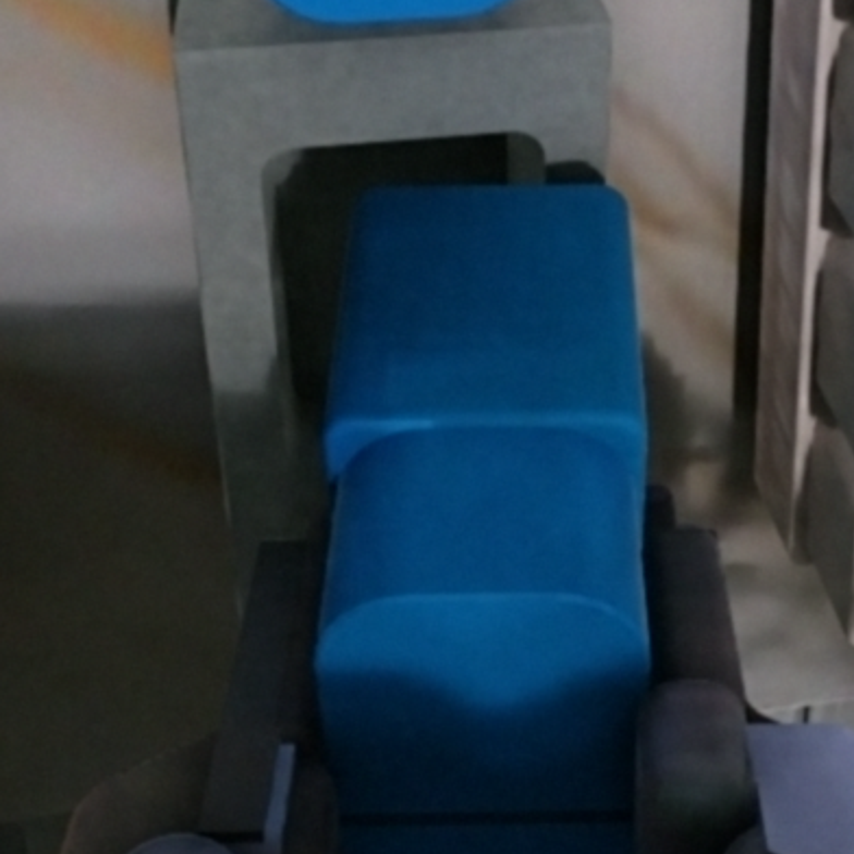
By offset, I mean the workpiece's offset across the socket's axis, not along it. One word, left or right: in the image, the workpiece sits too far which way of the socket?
right

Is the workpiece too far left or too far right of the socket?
right

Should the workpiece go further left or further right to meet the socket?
left

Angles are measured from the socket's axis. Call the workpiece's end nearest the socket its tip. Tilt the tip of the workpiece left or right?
Left

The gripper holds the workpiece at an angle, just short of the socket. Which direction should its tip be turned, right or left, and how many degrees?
Left, 9 degrees

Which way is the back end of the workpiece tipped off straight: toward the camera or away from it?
The back end is tipped away from the camera.

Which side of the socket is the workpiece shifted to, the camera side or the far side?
The far side, 2.7 mm.

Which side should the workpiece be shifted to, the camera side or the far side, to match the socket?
The camera side, 2.7 mm.
